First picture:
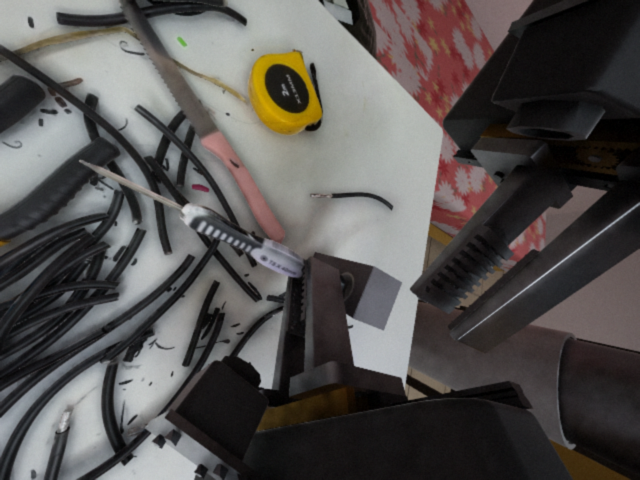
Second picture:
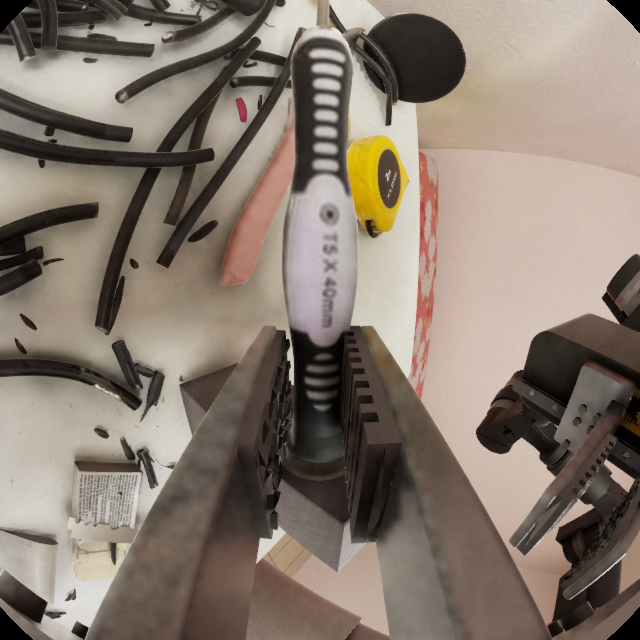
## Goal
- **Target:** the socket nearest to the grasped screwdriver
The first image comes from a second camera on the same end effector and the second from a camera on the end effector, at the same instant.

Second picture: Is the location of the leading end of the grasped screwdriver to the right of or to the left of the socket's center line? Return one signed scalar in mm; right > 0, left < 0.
-0.1
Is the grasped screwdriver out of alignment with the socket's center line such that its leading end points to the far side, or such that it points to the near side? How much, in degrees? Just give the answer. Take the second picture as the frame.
Near side, 1°
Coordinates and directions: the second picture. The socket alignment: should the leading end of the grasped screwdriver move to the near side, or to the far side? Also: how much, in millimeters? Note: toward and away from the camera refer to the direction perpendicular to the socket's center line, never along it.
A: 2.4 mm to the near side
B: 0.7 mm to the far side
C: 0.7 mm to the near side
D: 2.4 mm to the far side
D
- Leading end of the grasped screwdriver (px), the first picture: [337, 287]
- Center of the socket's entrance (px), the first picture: [342, 287]
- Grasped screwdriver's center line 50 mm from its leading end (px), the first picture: [275, 256]
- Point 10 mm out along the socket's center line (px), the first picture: [332, 282]
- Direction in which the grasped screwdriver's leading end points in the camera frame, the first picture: [0.78, 0.46, 0.42]
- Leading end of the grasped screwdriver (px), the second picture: [318, 443]
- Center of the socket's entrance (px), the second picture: [318, 450]
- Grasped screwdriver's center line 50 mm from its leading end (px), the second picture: [320, 249]
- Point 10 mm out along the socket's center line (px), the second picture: [319, 424]
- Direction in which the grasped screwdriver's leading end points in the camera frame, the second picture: [-0.01, 0.95, 0.30]
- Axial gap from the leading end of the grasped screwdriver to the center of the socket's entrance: 5.3 mm
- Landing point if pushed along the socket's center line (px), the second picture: [318, 456]
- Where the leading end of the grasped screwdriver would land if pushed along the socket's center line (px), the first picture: [342, 290]
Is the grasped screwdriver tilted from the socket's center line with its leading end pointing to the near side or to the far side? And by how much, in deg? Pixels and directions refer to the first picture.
Near side, 1°
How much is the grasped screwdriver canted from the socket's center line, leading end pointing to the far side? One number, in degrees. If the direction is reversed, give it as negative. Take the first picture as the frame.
-1
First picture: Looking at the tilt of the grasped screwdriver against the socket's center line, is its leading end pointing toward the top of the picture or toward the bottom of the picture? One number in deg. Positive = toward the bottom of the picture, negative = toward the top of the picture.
+1
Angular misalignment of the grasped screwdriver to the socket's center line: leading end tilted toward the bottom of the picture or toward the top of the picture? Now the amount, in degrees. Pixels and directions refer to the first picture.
Down, 1°
